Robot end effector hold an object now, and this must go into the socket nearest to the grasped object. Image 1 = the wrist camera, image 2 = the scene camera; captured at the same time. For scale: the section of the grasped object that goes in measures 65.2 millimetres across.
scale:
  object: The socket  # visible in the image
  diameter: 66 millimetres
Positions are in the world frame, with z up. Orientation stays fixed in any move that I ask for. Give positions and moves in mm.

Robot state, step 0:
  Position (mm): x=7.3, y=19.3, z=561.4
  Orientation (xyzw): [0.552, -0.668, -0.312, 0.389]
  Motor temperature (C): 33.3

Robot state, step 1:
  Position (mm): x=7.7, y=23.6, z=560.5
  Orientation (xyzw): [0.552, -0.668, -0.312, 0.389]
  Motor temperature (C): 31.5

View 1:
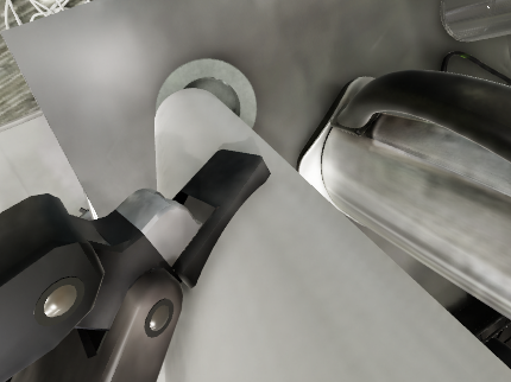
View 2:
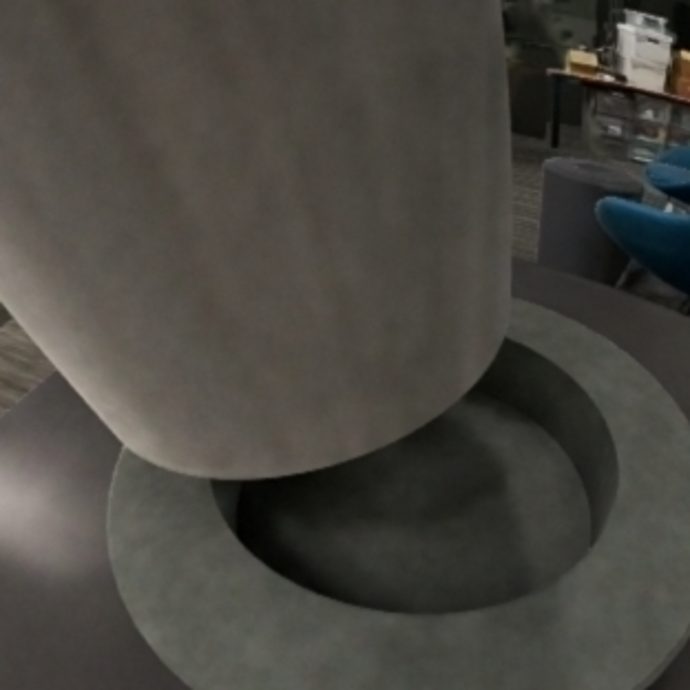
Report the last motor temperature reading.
31.5 C
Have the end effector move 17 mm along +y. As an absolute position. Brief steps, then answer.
Now at x=7.7, y=23.6, z=560.5
Move by x=0.0, y=17.0, z=0.0
x: 7.7 + 0.0 = 7.7
y: 23.6 + 17.0 = 40.6
z: 560.5 + 0.0 = 560.5
Answer: x=7.7, y=40.6, z=560.5
